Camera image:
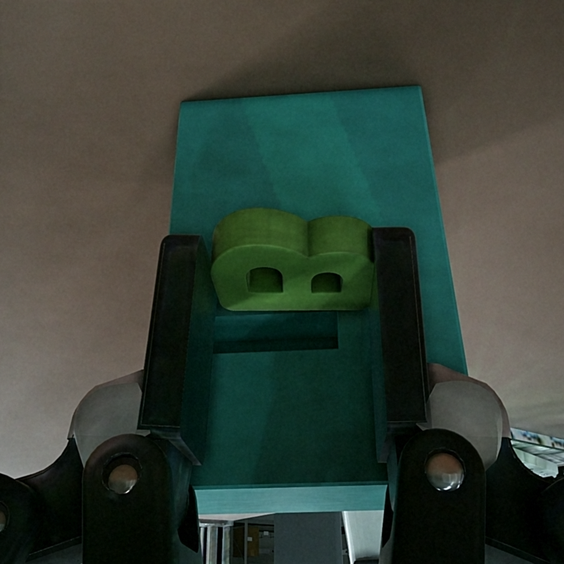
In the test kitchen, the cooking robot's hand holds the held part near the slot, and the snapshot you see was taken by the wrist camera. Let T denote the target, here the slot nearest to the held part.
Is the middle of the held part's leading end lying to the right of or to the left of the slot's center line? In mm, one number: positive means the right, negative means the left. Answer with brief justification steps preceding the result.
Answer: Leading end at (295, 293), slot at (266, 332)
Gap along the axis ≈ 10.4 mm
Pushed straight in, it lands at (298, 314)
Its miss has a component of 35.1 px to the right
Scale that way ≈ 4.48 px/mm
Offset = 35.1 / 4.48 = 7.8 mm
=> 7.8
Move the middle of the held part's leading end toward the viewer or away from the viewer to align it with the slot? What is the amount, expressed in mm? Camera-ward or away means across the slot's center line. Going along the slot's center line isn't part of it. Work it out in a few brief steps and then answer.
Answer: Leading end at (295, 293), slot at (266, 332)
Gap along the axis ≈ 10.4 mm
Pushed straight in, it lands at (298, 314)
Its miss has a component of 11.8 px away from the viewer
Scale that way ≈ 4.09 px/mm
Offset = 11.8 / 4.09 = 2.9 mm
=> 2.9 mm toward
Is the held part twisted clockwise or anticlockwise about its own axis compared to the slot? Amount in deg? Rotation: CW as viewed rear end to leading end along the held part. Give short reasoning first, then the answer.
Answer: Across its leading end, its midline runs from (225, 294) to (367, 293)
Matched to the slot, that would run from (225, 295) to (367, 292)
So it's rolled about 1° clockwise
=> 1° clockwise
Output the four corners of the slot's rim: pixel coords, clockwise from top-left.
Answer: (196, 317), (337, 310), (340, 348), (194, 354)
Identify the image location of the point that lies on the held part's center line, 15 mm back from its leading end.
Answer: (295, 255)
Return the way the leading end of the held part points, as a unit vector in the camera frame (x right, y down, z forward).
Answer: [0.02, 0.49, 0.87]
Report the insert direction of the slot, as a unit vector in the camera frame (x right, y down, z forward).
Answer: [0.08, 0.46, 0.88]
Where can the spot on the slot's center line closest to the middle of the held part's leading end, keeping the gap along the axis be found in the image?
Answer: (261, 313)
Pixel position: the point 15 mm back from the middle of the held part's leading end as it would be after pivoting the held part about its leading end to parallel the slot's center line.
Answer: (291, 257)
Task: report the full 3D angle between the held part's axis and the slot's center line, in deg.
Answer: 4
